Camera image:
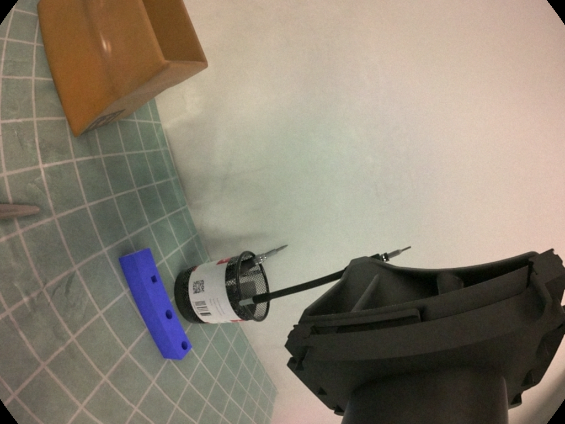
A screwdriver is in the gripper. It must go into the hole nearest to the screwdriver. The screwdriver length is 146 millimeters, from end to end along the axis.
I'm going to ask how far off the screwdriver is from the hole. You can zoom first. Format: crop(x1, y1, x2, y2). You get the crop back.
crop(120, 260, 270, 410)
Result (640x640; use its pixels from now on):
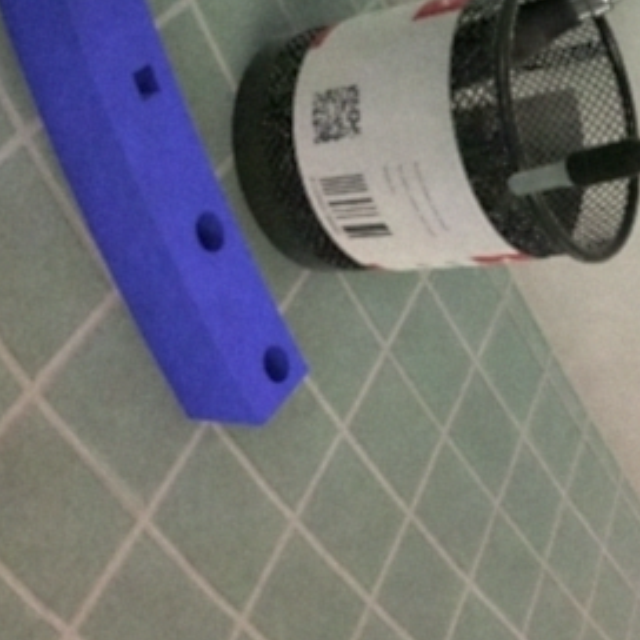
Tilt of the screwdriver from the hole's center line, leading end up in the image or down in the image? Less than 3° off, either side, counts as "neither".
down
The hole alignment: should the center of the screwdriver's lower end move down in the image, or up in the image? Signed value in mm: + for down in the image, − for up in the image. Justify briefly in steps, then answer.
Leading end at [513, 185], hole at [210, 232]
Gap along the axis ≈ 84.9 mm
Pushed straight in, it lands at [215, 215]
Its miss has a component of 16.1 px up in the image
Scale that way ≈ 4.01 px/mm
Offset = 16.1 / 4.01 = 4.0 mm
=> 4.0
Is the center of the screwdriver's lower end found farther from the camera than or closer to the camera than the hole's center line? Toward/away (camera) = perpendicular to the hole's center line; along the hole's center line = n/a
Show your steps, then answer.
Leading end at [513, 185], hole at [210, 232]
Gap along the axis ≈ 84.9 mm
Pushed straight in, it lands at [215, 215]
Its miss has a component of 7.2 px farther from the camera
Scale that way ≈ 2.73 px/mm
Offset = 7.2 / 2.73 = 2.6 mm
=> farther
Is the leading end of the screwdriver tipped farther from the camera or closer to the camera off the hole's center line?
farther
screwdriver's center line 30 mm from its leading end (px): [634, 154]
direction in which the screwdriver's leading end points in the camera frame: [-0.86, 0.39, 0.33]
